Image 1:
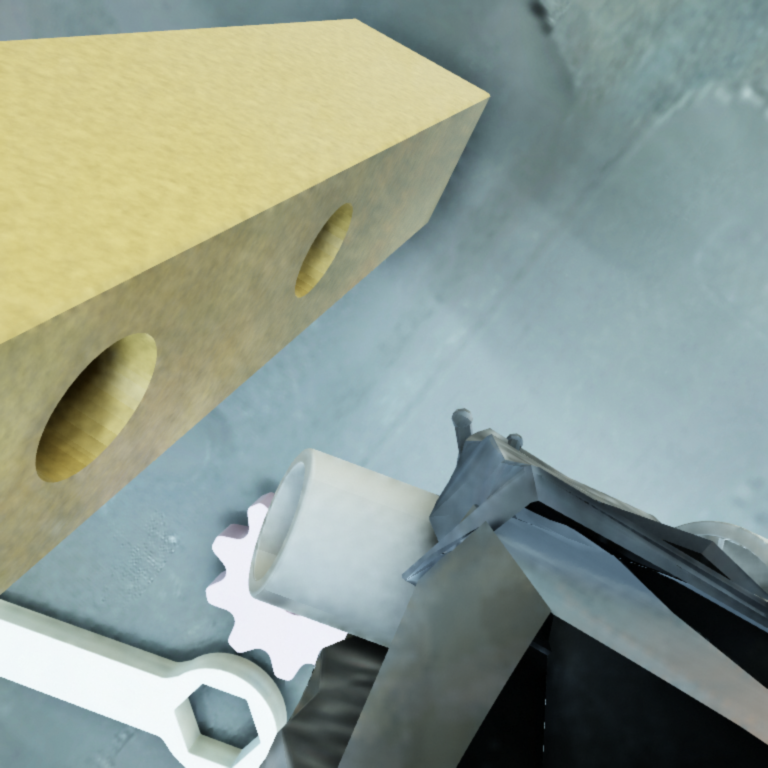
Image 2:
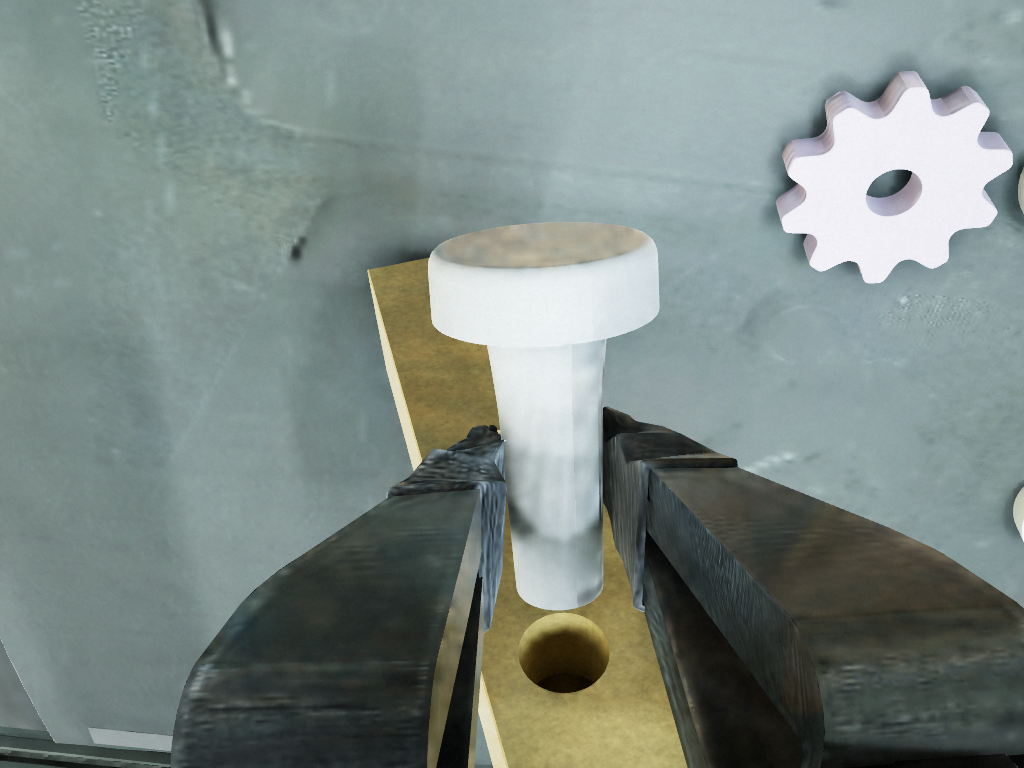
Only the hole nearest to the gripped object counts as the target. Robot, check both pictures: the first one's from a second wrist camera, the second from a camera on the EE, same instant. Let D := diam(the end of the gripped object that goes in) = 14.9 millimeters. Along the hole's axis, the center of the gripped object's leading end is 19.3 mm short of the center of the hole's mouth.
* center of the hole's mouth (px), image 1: (100,407)
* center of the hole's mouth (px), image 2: (563,651)
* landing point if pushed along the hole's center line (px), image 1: (99,406)
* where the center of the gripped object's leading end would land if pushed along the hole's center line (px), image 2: (562,653)

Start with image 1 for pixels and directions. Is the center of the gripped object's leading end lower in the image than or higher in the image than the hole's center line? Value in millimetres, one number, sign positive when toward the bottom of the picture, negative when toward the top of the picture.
0

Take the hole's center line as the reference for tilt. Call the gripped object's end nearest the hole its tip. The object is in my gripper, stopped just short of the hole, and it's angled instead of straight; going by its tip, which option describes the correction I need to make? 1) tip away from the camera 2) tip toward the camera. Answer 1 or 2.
1

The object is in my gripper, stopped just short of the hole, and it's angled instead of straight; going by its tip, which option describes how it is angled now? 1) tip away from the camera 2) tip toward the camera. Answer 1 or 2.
2

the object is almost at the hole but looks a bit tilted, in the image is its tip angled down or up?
its tip is angled down.

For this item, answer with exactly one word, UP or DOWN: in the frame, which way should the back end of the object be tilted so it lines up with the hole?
DOWN
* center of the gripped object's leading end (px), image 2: (559,586)
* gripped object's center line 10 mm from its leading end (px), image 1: (378,556)
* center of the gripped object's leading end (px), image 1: (278,519)
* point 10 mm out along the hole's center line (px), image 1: (191,465)
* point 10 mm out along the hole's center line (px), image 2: (562,618)
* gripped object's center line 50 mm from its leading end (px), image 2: (543,282)

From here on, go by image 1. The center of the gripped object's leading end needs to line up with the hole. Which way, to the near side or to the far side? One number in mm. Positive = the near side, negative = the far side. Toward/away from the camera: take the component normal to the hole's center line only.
0

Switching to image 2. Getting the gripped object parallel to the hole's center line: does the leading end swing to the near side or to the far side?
far side
